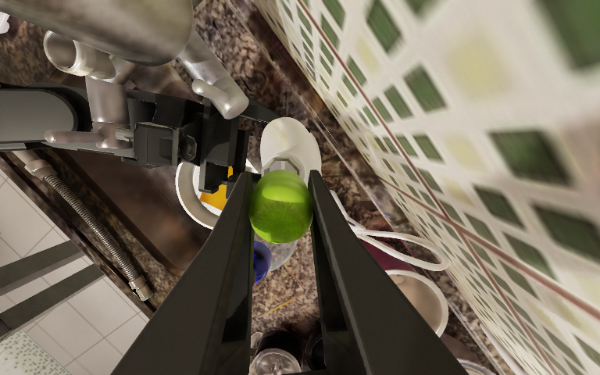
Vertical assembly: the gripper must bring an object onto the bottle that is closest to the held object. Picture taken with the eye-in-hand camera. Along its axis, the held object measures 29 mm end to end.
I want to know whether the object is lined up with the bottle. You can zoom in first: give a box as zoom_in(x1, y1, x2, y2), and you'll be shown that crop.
zoom_in(220, 150, 330, 260)
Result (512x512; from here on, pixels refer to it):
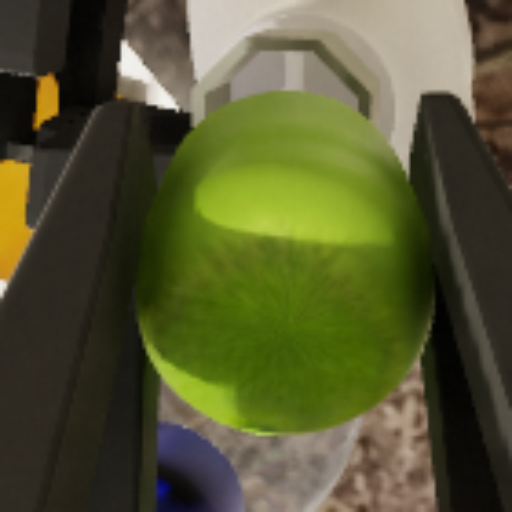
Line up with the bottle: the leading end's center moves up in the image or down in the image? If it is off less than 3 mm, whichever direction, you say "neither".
up
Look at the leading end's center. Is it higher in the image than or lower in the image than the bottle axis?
lower
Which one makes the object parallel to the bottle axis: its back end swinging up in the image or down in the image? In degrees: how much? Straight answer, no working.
up, 4.3°
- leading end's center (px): [286, 209]
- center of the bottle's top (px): [280, 127]
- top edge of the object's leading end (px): [284, 88]
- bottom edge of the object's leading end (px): [288, 322]
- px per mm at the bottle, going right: 9.0
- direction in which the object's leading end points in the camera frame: [-0.09, -0.29, 0.95]
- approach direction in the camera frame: [0.10, -0.22, 0.97]
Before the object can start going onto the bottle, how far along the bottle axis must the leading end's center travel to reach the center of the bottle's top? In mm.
Unclear when looking along the axis: about 1 to 13 mm. A side view would settle it.
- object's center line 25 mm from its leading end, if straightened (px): [229, 288]
